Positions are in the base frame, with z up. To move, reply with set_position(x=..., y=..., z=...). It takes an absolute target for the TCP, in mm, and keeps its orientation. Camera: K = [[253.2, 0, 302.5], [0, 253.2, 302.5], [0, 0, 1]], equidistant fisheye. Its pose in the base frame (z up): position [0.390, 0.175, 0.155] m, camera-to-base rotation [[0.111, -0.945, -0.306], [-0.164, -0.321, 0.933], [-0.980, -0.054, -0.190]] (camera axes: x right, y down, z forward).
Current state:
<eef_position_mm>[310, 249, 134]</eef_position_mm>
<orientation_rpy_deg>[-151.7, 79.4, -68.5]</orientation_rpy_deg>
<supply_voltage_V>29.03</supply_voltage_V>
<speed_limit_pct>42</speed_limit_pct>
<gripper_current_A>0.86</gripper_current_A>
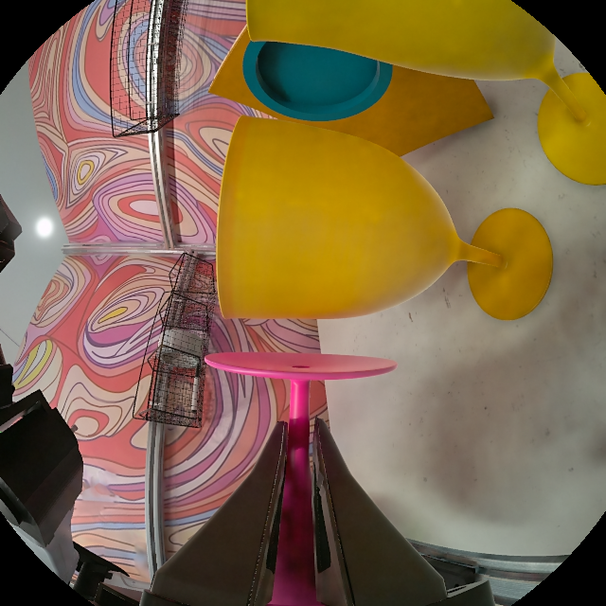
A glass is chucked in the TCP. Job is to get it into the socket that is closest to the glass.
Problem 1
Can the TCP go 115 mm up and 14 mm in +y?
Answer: set_position(x=310, y=263, z=249)

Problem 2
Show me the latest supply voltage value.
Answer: 29.03 V

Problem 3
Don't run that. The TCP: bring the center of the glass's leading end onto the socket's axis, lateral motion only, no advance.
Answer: set_position(x=313, y=242, z=131)
